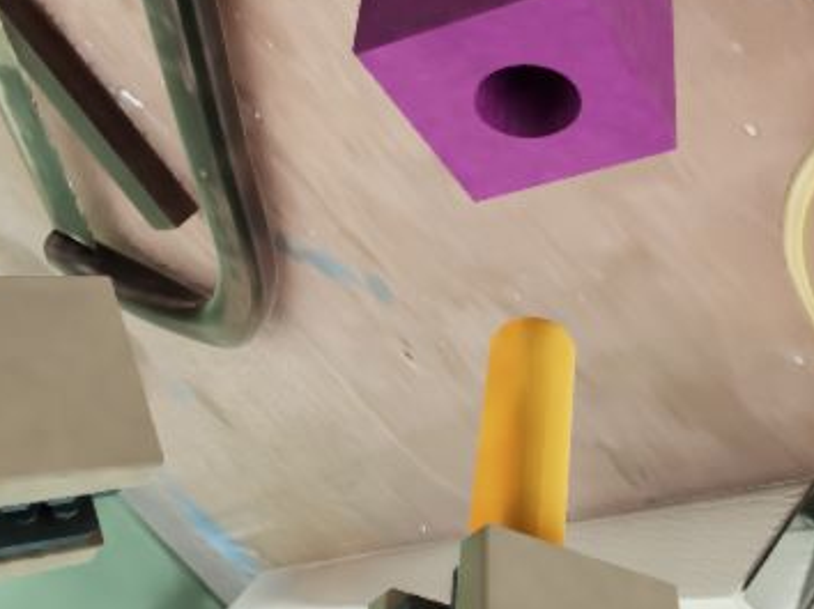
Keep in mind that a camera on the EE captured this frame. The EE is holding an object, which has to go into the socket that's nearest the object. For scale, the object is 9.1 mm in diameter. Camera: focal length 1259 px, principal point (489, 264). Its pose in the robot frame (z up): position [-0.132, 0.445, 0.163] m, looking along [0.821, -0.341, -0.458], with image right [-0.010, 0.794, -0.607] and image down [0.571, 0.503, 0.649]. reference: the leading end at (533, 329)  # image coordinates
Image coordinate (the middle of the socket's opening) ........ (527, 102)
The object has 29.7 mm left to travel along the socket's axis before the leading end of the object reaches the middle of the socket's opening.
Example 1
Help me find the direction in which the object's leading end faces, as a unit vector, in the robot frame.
[0.10, -0.53, -0.84]

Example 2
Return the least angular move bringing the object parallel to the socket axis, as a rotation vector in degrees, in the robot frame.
[-2, 5, -3]

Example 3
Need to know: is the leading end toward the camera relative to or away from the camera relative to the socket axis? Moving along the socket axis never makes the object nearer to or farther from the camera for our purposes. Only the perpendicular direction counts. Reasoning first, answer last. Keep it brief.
Leading end at (533, 329), socket at (527, 102)
Gap along the axis ≈ 29.7 mm
Pushed straight in, it lands at (543, 120)
Its miss has a component of 17.1 px away from the camera
Scale that way ≈ 5.61 px/mm
Offset = 17.1 / 5.61 = 3.0 mm
Final answer: away

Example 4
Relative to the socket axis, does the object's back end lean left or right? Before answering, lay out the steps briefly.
Leading end at (533, 329)
20 mm back along its center line: (519, 492)
If it were straight, that would be at (525, 502)
The difference has a component of 6.6 px left
At about 10.26 px/mm, that's 6.6 / 10.26 = 0.6 mm
Its back end leans asin(0.6 / 20) = 2° that way, so its leading end points right
Final answer: left

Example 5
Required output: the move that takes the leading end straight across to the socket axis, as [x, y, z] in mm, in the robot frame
[-3.0, -1.7, 1.1]

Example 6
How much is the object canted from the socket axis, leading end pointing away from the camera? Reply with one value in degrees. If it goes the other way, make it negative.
6
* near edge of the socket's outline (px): (529, 64)
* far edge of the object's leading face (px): (532, 351)
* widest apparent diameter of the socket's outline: 109 px
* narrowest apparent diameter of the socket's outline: 73 px
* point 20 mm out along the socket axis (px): (519, 238)
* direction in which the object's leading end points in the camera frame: [0.09, -0.76, 0.65]
